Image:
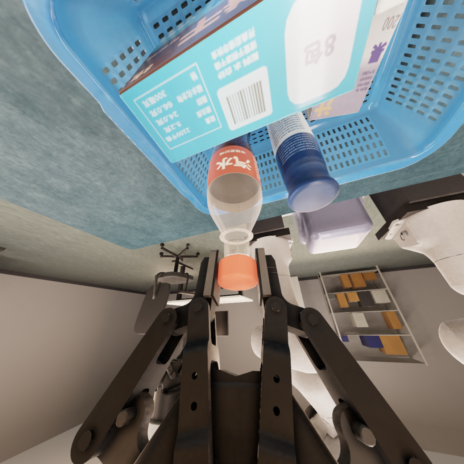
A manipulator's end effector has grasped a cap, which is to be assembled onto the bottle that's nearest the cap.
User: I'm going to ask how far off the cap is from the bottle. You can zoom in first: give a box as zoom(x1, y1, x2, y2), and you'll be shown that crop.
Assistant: zoom(190, 220, 290, 320)
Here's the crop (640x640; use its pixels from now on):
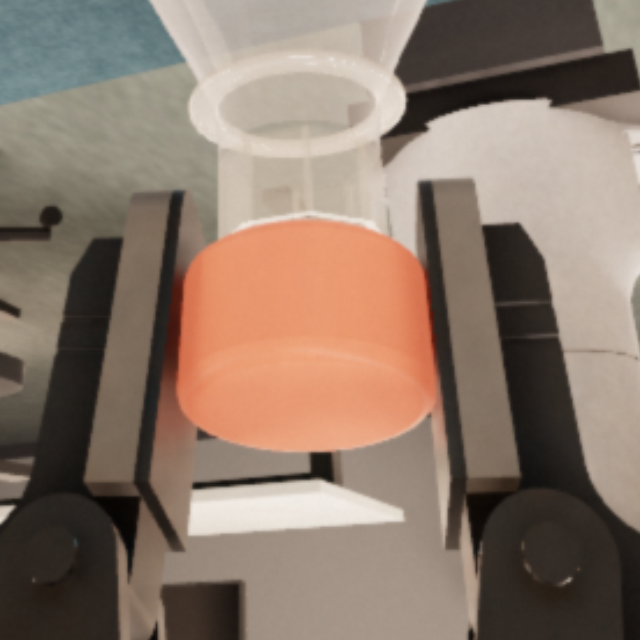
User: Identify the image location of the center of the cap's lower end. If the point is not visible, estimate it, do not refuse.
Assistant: (304, 277)
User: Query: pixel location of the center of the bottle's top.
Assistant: (304, 243)
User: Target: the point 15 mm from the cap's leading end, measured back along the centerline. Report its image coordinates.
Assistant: (307, 396)
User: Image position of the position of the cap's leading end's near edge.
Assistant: (301, 213)
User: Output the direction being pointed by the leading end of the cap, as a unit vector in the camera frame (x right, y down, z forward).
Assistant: [0.00, -0.76, 0.65]
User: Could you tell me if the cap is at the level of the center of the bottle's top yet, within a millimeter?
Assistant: no
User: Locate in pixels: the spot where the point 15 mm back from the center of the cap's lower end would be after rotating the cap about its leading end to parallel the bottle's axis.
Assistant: (310, 403)
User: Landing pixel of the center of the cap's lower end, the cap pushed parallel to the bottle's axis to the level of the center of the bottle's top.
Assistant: (300, 202)
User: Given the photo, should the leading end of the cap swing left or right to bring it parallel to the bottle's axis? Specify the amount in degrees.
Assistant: left, 1°
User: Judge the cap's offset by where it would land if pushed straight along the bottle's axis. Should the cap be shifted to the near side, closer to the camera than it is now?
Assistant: No
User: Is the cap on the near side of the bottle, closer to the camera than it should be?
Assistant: Yes
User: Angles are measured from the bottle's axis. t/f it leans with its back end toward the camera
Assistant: true
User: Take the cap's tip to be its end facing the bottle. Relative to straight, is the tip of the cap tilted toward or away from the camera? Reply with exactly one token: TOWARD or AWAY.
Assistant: AWAY
